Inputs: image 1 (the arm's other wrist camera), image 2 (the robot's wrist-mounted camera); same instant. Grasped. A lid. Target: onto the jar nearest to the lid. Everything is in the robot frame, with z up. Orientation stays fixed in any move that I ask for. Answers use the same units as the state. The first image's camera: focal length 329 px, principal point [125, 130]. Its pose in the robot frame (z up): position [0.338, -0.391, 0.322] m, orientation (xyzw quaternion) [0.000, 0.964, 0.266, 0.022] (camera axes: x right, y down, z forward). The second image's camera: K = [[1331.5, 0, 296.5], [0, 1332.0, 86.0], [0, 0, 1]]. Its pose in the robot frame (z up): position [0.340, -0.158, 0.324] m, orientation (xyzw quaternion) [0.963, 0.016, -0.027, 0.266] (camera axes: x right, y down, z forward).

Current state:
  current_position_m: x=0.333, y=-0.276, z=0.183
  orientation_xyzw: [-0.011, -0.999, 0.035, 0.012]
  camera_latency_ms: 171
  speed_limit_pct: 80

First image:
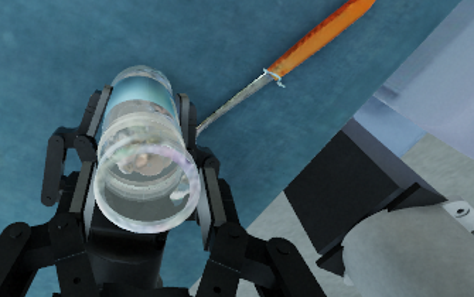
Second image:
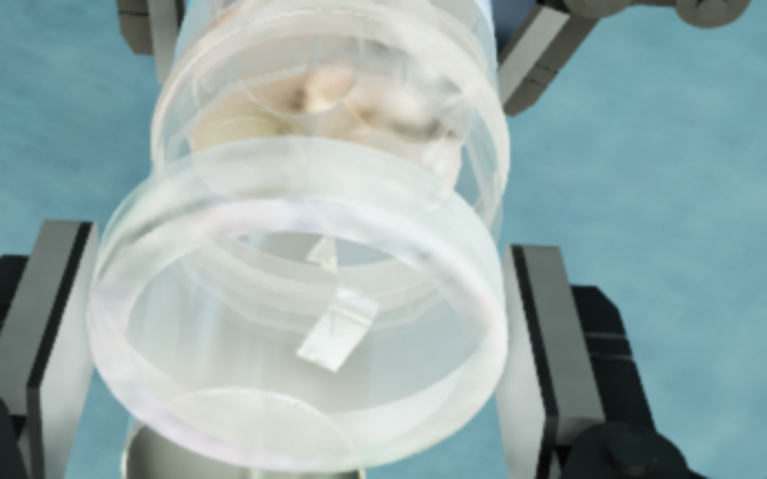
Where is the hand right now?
x=0.333, y=-0.276, z=0.183

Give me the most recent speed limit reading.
80%

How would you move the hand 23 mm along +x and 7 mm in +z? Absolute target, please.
x=0.356, y=-0.276, z=0.190

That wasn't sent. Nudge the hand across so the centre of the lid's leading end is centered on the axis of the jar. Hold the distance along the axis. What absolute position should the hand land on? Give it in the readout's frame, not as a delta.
x=0.335, y=-0.273, z=0.183
